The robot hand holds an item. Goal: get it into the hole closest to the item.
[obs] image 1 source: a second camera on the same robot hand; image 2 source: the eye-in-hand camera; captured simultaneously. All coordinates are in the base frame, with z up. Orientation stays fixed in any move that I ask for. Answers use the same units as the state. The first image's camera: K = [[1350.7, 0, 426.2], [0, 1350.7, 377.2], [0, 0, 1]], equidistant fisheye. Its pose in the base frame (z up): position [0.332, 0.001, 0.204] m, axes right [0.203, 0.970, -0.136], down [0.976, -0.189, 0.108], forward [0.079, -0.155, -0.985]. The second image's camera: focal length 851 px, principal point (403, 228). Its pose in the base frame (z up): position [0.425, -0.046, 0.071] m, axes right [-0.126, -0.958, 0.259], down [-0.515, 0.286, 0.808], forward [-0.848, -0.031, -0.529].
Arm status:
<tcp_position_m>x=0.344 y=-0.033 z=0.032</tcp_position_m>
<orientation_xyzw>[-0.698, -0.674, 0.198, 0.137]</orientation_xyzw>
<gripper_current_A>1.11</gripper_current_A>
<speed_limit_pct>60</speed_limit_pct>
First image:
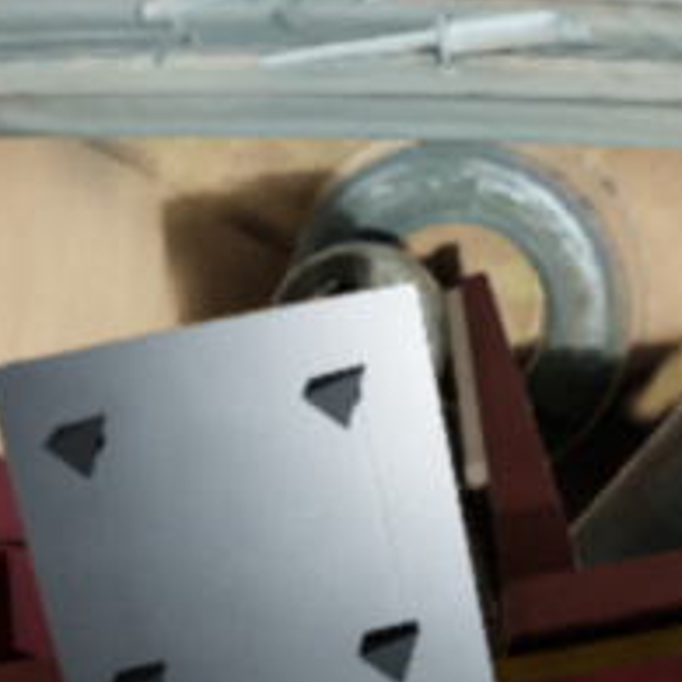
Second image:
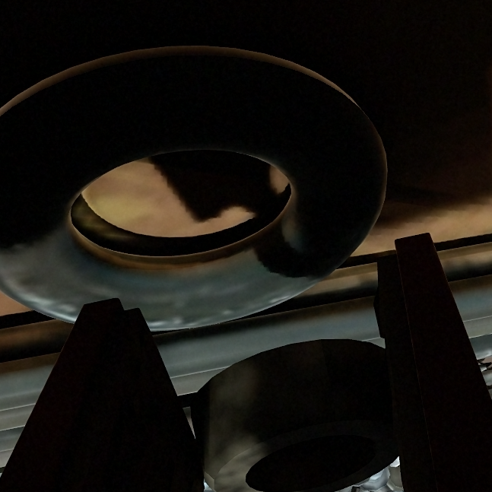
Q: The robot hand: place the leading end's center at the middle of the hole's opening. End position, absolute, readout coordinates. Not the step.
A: x=0.345 y=-0.024 z=0.009
